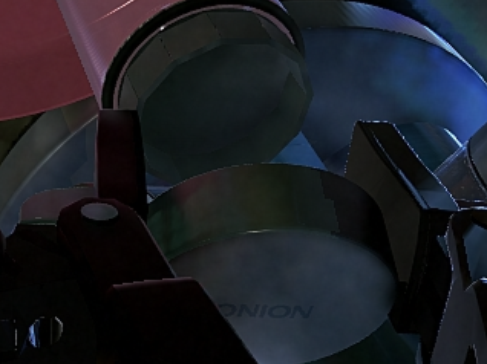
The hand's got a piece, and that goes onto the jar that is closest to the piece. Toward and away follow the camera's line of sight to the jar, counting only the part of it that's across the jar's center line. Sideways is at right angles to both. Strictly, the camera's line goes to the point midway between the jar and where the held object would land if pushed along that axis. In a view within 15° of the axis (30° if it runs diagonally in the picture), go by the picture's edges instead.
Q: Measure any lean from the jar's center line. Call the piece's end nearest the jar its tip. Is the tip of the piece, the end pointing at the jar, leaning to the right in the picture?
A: Yes
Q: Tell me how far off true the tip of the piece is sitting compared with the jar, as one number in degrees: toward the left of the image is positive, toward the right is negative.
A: -16°
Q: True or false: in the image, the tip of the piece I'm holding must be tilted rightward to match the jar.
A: False
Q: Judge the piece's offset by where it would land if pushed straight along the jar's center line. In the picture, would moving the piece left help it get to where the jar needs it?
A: No
